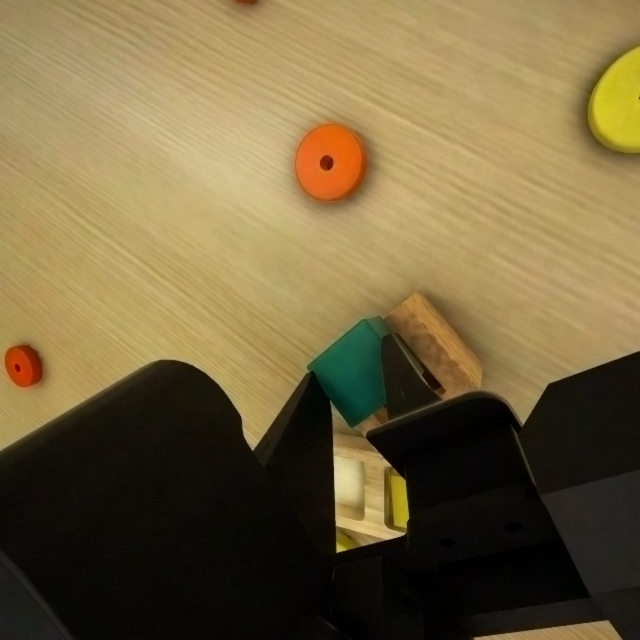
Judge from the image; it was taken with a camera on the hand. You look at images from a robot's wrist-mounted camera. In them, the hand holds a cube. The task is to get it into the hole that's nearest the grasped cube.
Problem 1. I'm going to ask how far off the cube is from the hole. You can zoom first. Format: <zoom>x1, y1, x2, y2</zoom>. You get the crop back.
<zoom>230, 210, 510, 490</zoom>
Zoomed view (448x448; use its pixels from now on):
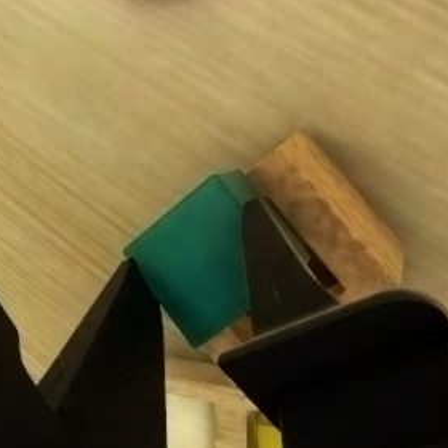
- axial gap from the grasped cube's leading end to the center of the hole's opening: 2.8 mm

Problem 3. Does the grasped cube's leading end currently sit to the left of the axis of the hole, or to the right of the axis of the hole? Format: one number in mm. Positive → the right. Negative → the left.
-7.9

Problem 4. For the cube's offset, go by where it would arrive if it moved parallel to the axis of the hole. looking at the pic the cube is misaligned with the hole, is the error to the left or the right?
to the left

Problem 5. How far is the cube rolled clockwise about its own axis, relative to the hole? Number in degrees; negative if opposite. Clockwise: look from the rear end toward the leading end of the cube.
0

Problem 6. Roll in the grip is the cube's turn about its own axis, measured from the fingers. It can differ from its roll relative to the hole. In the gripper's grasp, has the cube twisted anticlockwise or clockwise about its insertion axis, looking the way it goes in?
Anticlockwise

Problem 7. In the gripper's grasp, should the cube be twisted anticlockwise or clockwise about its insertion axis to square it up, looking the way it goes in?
Clockwise
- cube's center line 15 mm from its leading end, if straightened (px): (214, 263)

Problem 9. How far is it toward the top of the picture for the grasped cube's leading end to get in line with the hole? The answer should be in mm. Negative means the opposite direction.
-9.1

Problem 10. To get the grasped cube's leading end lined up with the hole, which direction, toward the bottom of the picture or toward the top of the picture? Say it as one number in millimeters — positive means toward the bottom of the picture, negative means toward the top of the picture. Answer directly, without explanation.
+9.1
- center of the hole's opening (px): (258, 276)

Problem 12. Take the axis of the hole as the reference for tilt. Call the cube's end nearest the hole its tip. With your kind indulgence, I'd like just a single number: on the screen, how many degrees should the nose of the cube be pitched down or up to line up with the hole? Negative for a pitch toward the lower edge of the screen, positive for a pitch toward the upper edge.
+7°

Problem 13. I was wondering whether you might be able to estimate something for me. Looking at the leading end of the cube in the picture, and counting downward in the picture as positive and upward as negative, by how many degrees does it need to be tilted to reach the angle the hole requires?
-7°
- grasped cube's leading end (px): (229, 246)
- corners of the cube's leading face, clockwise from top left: (154, 235), (239, 166), (312, 257), (220, 323)
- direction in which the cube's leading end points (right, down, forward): [0.39, -0.08, 0.92]
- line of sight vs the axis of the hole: 25°
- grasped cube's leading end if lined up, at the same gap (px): (255, 279)
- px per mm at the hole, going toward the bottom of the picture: 3.3
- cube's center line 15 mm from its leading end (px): (214, 256)
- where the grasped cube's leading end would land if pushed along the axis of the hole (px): (232, 243)
